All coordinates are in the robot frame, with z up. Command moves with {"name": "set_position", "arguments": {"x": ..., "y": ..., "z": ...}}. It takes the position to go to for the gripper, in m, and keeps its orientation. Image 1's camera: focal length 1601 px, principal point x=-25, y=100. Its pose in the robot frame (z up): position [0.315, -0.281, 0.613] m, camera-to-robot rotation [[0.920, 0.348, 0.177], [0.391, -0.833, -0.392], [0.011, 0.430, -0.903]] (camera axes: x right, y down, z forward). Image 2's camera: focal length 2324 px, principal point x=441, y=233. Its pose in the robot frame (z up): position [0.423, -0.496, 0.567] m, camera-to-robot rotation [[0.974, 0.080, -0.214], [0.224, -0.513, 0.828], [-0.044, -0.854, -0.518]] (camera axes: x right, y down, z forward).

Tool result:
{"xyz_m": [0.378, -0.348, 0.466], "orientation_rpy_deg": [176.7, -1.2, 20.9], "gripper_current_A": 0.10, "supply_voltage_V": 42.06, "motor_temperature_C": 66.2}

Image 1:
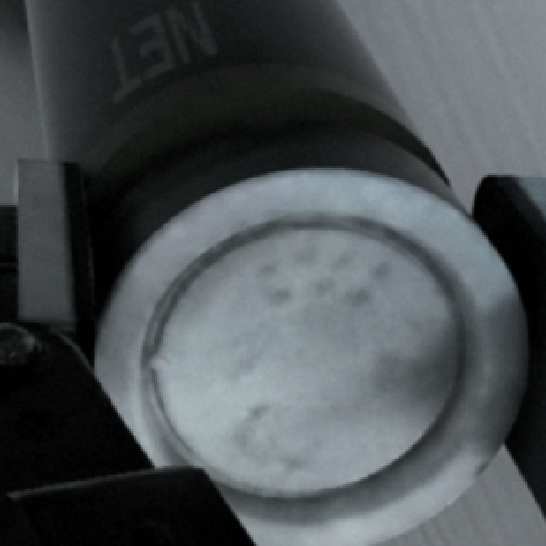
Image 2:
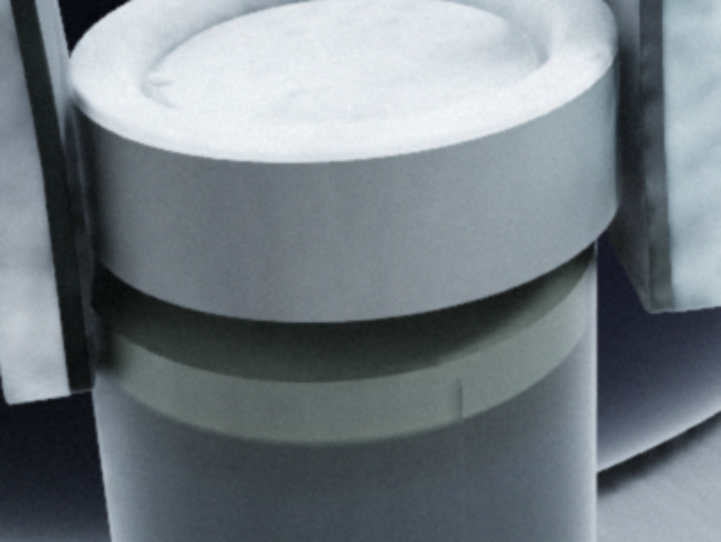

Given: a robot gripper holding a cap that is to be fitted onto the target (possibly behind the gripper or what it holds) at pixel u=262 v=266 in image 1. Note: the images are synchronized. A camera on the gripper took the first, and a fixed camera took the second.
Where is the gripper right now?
[0.378, -0.348, 0.466]
